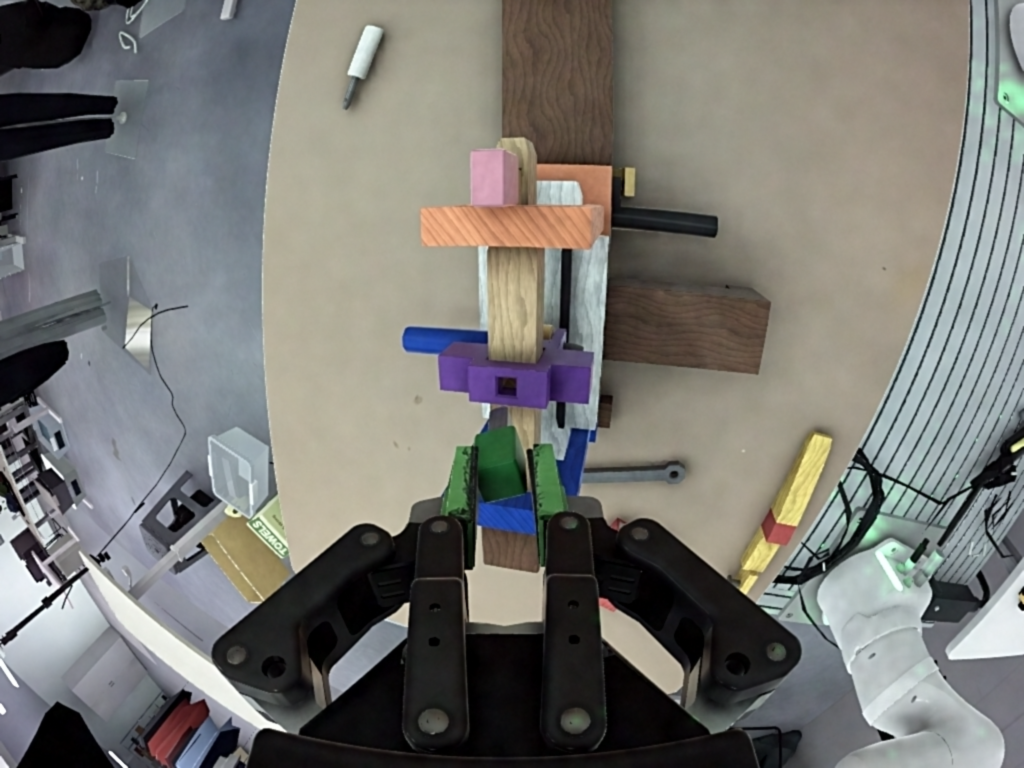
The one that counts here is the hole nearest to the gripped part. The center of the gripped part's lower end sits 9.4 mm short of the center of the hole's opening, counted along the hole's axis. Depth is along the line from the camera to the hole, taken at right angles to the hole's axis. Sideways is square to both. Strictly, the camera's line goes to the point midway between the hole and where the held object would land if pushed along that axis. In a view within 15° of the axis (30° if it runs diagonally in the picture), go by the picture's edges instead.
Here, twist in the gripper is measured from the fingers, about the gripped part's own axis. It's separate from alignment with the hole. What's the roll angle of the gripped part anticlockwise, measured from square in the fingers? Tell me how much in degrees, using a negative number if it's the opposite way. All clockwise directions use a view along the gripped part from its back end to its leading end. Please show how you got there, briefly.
Across its leading end, its midline runs from (494, 413) to (507, 410)
Square in the fingers, that would run from (494, 412) to (508, 412)
So it's rolled about 16° anticlockwise
Answer: 16
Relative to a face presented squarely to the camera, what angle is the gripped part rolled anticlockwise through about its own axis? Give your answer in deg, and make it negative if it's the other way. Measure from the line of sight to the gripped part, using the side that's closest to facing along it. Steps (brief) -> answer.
Across its leading end, its midline runs from (494, 413) to (507, 410)
Square to the camera, that would run from (494, 411) to (508, 412)
So it's rolled about 18° anticlockwise
Answer: 18
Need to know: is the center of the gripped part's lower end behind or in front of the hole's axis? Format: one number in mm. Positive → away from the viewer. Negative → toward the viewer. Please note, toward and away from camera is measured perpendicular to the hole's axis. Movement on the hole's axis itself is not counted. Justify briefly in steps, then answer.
Leading end at (501, 412), hole at (506, 387)
Gap along the axis ≈ 9.4 mm
Pushed straight in, it lands at (506, 402)
Its miss has a component of 13.4 px away from the viewer
Scale that way ≈ 1.97 px/mm
Offset = 13.4 / 1.97 = 6.8 mm
Answer: 6.8
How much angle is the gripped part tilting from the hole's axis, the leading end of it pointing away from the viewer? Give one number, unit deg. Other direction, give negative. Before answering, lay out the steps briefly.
Leading end at (501, 412)
50 mm back along its center line: (499, 479)
If it were straight, that would be at (463, 477)
The difference has a component of 13.4 px toward the viewer
At about 2.29 px/mm, that's 13.4 / 2.29 = 5.9 mm
Its back end leans asin(5.9 / 50) = 7° that way, so its leading end points away from the viewer
Answer: 7
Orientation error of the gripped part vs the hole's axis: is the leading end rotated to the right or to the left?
Left
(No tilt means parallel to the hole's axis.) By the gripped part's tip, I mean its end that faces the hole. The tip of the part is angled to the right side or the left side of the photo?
It is angled to the left side.
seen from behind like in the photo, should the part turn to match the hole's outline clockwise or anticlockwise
clockwise
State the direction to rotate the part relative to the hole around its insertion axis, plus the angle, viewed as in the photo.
clockwise, 16°
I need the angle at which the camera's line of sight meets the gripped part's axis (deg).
27
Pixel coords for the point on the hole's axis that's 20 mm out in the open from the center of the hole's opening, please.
(494, 406)
